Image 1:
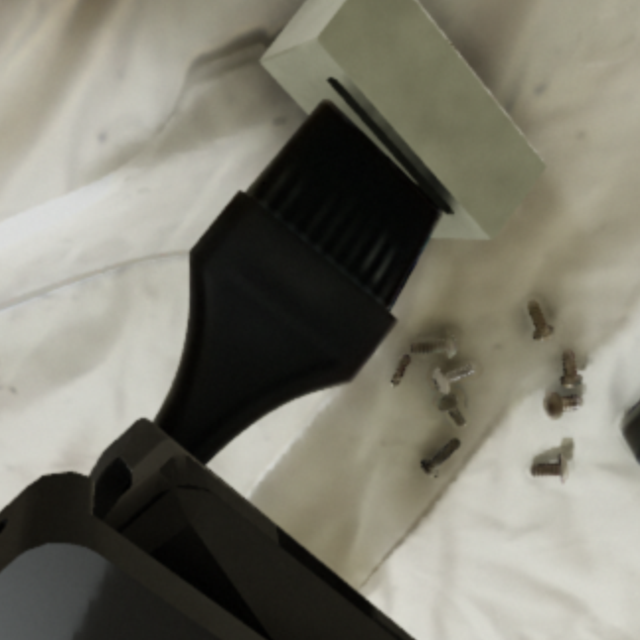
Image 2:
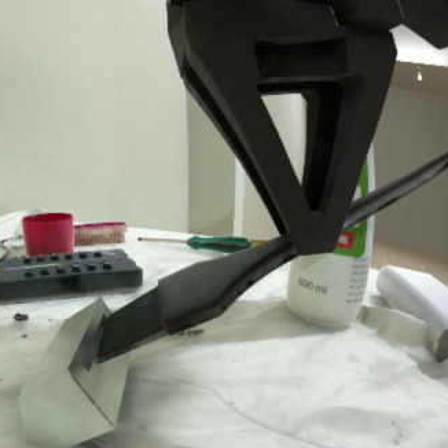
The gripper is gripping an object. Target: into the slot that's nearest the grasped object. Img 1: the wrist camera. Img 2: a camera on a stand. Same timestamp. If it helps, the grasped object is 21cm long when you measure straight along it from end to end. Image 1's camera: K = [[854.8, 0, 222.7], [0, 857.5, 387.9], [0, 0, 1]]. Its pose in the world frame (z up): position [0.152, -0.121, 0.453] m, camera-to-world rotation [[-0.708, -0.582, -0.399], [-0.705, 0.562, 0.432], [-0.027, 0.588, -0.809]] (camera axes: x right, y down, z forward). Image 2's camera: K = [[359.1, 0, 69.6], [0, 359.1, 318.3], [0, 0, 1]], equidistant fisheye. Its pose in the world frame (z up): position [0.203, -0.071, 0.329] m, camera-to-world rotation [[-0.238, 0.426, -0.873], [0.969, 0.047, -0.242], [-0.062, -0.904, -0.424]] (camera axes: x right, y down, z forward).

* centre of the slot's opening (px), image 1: (392, 149)
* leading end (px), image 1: (388, 156)
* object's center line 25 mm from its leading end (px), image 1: (324, 243)
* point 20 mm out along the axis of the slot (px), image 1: (342, 216)
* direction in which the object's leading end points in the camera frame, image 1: [0.59, -0.81, 0.00]
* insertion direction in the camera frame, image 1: [0.60, -0.80, 0.10]
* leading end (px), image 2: (101, 337)
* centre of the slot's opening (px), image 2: (97, 339)
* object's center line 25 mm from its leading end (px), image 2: (157, 311)
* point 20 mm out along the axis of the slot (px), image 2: (138, 316)
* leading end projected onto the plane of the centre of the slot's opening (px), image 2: (98, 339)
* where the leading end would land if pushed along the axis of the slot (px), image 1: (393, 150)
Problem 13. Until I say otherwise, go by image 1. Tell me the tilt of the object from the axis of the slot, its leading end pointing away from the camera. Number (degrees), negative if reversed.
-6
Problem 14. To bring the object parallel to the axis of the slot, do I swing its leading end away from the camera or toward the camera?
away
